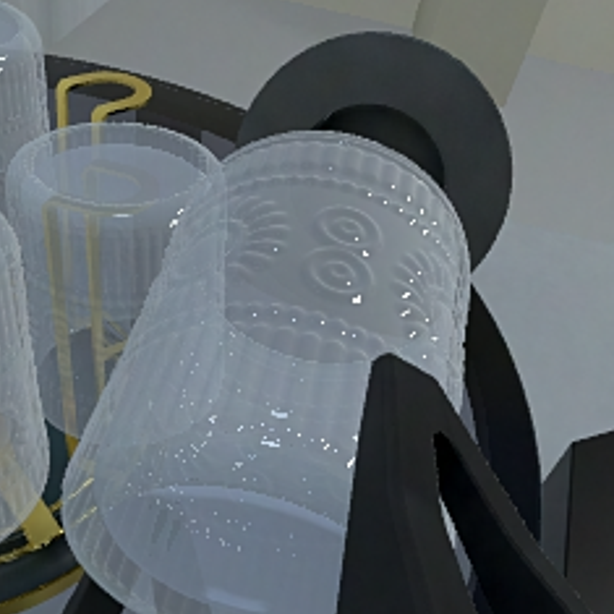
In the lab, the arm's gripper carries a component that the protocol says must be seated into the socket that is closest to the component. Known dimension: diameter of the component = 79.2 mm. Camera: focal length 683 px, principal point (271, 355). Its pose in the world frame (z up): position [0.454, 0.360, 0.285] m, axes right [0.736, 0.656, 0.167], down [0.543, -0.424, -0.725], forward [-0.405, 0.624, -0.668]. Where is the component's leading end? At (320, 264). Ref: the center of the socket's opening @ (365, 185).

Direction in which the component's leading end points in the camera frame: [0.19, -0.68, 0.71]
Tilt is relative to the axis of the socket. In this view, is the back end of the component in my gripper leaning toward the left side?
No
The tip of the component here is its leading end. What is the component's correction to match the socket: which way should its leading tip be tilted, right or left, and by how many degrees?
Right, 2.2 degrees
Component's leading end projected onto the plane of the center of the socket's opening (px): (386, 164)
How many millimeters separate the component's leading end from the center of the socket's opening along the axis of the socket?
Can't tell exactly from nearly end-on: probably 179 to 218 mm. A look from the side would settle it.
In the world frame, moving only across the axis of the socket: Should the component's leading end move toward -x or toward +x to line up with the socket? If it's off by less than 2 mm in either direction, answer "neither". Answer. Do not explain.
-x
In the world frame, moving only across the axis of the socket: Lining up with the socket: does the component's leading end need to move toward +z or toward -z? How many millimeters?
-z, 13 mm
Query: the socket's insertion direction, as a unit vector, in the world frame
[-0.39, 0.88, -0.27]
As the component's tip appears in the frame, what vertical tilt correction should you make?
Tip tilted down
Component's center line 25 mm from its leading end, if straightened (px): (301, 292)
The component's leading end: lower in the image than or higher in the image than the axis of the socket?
Higher
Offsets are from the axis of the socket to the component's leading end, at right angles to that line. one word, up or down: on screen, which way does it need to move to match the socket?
down
